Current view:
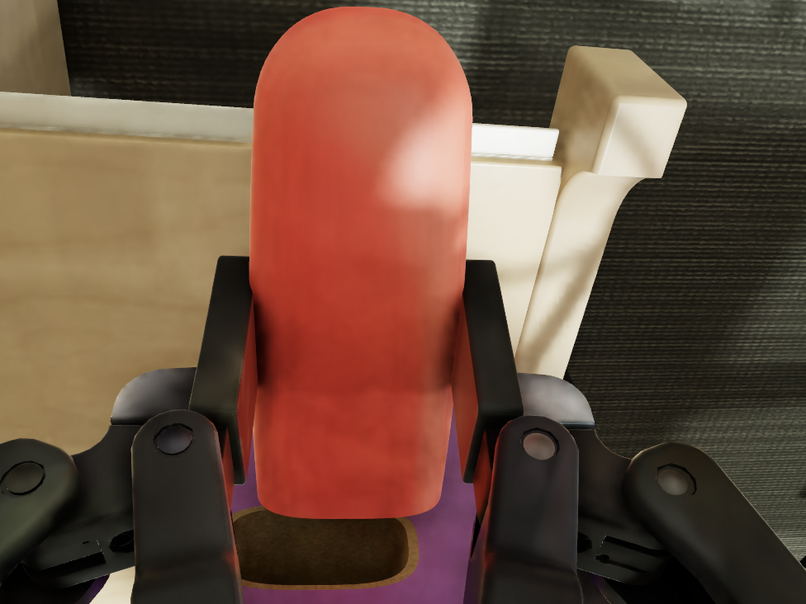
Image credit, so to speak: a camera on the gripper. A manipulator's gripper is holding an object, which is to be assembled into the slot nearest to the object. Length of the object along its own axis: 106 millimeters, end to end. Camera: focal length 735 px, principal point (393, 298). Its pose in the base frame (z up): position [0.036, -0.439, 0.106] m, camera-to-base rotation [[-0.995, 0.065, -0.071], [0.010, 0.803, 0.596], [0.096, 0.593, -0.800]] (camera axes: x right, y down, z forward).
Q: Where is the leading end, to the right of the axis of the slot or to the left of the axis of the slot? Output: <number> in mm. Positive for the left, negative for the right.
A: -6.9

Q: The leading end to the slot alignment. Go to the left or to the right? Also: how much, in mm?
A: Left, 6.9 mm

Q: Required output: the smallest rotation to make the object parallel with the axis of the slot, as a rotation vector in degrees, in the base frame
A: [1, 0, -1]

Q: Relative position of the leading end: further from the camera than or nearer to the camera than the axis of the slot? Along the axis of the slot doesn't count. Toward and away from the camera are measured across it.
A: Further

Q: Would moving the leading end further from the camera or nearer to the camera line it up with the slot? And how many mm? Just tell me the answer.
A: Nearer, 5.2 mm

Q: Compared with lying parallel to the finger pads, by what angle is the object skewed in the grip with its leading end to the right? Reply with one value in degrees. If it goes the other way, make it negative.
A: 1

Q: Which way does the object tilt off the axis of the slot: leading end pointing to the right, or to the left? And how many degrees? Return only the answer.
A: Right, 1 deg

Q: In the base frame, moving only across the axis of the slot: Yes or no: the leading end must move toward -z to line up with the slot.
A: No

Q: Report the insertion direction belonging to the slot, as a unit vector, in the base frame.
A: [0.09, 1.00, 0.00]

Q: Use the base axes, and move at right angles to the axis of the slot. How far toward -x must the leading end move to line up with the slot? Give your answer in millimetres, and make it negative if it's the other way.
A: -7.3

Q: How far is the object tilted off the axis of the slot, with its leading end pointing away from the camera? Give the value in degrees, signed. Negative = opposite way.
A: 1

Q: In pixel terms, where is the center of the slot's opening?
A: (317, 544)

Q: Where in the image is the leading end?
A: (350, 484)

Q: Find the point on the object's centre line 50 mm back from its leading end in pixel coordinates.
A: (356, 315)

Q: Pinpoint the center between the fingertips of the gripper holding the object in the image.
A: (356, 291)

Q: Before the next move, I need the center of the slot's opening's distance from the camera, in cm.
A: 18.5 cm

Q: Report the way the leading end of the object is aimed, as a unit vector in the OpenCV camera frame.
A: [-0.06, 0.80, 0.60]

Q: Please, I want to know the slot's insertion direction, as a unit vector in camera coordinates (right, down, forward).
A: [-0.08, 0.81, 0.59]

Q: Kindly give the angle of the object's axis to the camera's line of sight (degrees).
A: 39 deg

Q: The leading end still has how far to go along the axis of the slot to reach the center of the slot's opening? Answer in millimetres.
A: 15.8 mm

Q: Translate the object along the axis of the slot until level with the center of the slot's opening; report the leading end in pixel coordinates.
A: (347, 526)

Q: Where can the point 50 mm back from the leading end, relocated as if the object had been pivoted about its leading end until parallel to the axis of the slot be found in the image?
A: (361, 313)
